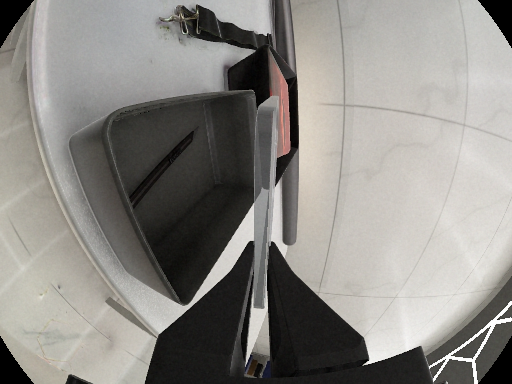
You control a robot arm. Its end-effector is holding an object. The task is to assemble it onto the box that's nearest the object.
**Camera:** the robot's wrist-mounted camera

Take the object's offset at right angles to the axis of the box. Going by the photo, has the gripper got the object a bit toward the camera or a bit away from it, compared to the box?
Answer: A bit away from the camera, 25.9 mm.
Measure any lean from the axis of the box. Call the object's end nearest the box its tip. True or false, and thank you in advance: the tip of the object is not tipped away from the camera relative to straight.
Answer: True
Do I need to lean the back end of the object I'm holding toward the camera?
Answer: Yes.
